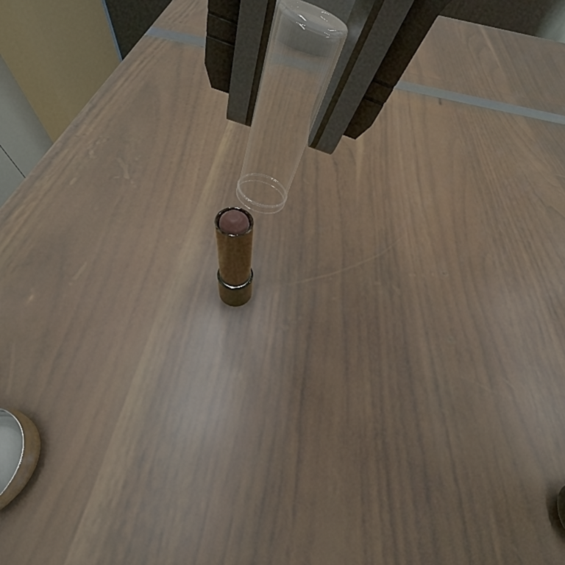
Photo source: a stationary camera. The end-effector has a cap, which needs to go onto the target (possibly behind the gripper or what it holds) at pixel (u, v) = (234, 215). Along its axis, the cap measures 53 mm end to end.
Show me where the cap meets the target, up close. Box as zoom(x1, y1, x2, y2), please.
zoom(180, 100, 340, 260)
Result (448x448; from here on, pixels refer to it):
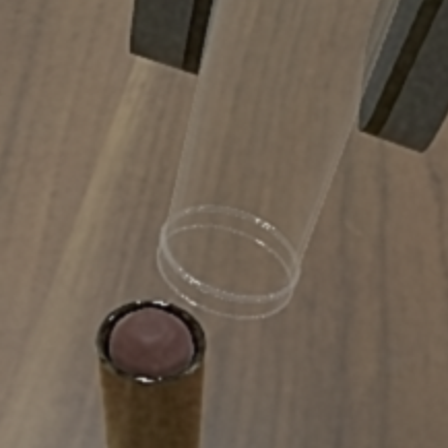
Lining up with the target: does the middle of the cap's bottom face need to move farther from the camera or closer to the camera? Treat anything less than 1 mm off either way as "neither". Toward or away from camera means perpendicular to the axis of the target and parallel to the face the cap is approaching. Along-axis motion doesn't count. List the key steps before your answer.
Leading end at (226, 271), target at (151, 324)
Gap along the axis ≈ 8.1 mm
Pushed straight on, it lands at (222, 315)
Its miss has a component of 13.8 px farther from the camera
Scale that way ≈ 5.56 px/mm
Offset = 13.8 / 5.56 = 2.5 mm
So: closer
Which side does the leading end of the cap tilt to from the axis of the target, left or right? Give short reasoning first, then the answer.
Leading end at (226, 271)
30 mm back along its center line: (295, 37)
If it were straight, that would be at (244, 45)
The difference has a component of 52.3 px right
At about 9.96 px/mm, that's 52.3 / 9.96 = 5.3 mm
Its top leans asin(5.3 / 30) = 10° that way, so its leading end points left
So: left
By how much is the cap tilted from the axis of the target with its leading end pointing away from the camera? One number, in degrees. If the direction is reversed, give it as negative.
-7
